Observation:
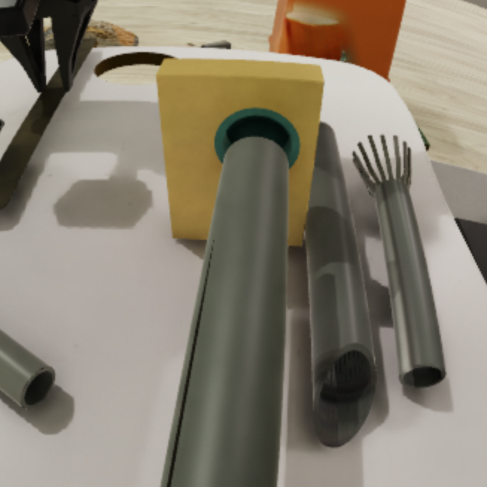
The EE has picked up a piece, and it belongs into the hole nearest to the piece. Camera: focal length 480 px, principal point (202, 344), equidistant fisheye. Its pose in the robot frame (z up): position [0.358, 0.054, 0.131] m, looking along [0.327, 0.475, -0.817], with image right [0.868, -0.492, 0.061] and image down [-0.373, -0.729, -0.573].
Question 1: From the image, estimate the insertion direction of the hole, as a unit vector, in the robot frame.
[0.59, 0.81, 0.00]

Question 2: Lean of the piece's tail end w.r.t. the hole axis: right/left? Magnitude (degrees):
1° left

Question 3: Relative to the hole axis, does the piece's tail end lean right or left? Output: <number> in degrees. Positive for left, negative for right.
1

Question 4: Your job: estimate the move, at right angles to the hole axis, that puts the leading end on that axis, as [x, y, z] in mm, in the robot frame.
[0.1, -0.1, -1.6]

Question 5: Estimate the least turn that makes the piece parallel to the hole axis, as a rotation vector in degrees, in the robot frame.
[1, -1, 1]

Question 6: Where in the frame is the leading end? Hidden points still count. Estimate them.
(255, 164)

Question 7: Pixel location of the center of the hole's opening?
(257, 145)

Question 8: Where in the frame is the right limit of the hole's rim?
(291, 148)

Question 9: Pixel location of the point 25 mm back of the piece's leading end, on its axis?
(252, 197)

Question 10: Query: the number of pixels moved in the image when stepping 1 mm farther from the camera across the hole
1.8

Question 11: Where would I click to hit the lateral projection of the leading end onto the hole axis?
(255, 167)

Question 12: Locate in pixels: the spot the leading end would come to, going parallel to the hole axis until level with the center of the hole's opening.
(257, 142)
